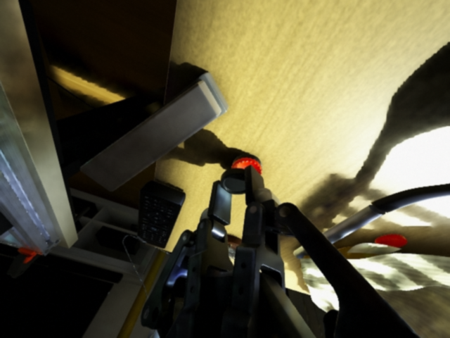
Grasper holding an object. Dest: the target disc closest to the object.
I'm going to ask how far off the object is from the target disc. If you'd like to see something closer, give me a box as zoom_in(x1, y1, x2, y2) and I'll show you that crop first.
zoom_in(170, 120, 270, 220)
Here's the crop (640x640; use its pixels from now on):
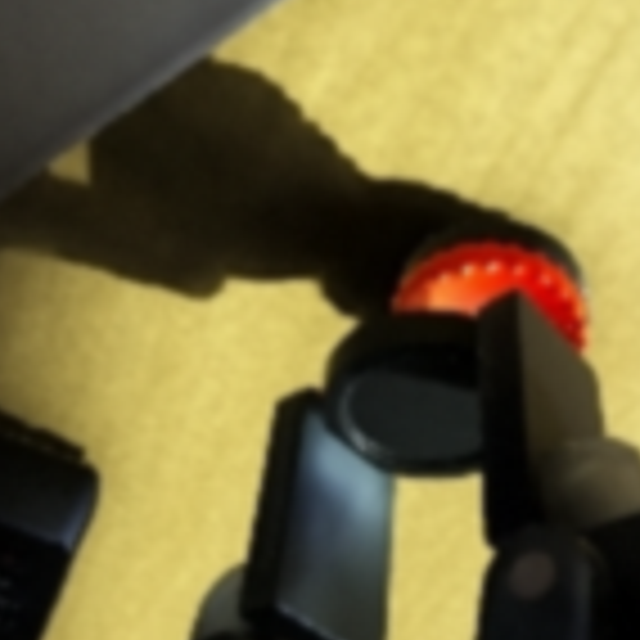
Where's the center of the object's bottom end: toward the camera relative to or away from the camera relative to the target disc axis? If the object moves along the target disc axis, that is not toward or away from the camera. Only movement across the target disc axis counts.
Toward
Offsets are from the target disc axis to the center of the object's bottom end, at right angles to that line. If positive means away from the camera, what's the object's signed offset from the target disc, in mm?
-3.0 mm
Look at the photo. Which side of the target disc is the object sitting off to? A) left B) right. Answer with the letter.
A
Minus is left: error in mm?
-8.2 mm
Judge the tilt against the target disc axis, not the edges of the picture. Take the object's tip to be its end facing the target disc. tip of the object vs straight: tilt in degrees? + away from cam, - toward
-8°
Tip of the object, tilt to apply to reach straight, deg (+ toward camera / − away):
-8°
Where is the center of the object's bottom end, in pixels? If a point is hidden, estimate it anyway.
(430, 382)
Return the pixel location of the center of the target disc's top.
(485, 343)
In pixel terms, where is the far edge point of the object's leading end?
(428, 446)
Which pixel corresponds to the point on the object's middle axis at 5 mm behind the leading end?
(430, 408)
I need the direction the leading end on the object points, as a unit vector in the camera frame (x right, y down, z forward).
[0.07, -0.71, 0.70]
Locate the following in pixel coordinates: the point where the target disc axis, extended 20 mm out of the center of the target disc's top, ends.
(483, 431)
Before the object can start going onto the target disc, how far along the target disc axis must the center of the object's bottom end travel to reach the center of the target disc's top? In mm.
13.5 mm
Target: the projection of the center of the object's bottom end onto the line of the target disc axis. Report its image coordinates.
(484, 401)
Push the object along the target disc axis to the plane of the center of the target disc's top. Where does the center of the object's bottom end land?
(435, 326)
